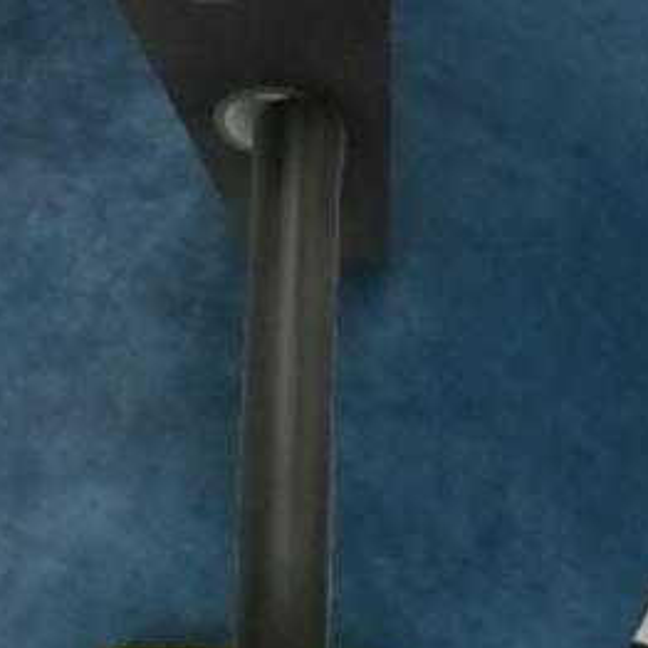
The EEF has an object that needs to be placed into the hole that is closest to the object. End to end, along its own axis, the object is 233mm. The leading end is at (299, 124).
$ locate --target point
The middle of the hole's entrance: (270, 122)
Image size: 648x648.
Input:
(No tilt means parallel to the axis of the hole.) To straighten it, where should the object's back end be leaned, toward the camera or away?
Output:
It should be leaned away from the camera.

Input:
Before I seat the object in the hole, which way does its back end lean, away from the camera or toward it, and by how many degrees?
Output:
Toward the camera, by 5.9 degrees.

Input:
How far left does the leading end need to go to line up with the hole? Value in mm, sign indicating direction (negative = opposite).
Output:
6.2

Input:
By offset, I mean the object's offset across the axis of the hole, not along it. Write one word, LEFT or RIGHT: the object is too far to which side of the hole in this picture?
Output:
RIGHT

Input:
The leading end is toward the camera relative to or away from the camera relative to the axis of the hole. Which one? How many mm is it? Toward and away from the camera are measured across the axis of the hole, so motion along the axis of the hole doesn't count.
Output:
toward, 6.9 mm
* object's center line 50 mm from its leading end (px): (291, 308)
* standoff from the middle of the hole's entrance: 5.4 mm
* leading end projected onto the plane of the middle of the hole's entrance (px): (299, 107)
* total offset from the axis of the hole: 9.3 mm
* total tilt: 6.1 degrees
